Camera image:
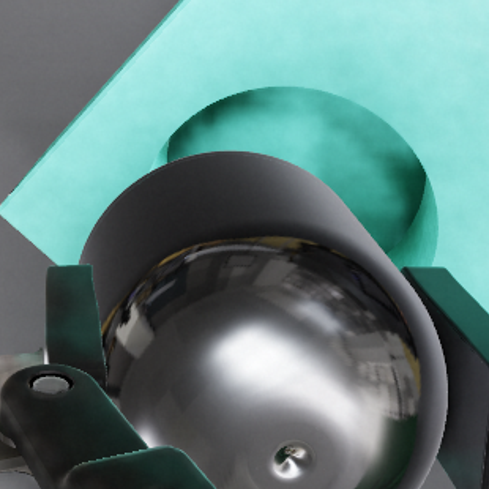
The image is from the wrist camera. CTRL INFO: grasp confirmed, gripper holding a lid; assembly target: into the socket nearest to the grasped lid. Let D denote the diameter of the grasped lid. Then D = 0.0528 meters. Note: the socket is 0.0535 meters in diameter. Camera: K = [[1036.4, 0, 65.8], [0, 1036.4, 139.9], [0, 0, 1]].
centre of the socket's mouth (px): (284, 226)
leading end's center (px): (222, 292)
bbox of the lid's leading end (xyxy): [74, 150, 370, 424]
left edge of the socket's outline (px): (142, 197)
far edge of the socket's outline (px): (258, 351)
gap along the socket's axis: 12.6 mm
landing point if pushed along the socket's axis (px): (230, 263)

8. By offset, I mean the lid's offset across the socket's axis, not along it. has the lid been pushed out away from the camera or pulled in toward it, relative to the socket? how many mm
pushed out away from the camera, 9.6 mm

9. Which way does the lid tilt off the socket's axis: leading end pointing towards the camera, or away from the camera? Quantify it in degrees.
away, 5°

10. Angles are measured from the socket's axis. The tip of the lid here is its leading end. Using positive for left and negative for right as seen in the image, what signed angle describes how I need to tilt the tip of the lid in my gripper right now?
-15°

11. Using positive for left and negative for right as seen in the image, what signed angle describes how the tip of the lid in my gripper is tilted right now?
15°

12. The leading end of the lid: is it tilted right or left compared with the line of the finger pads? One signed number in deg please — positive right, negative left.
0
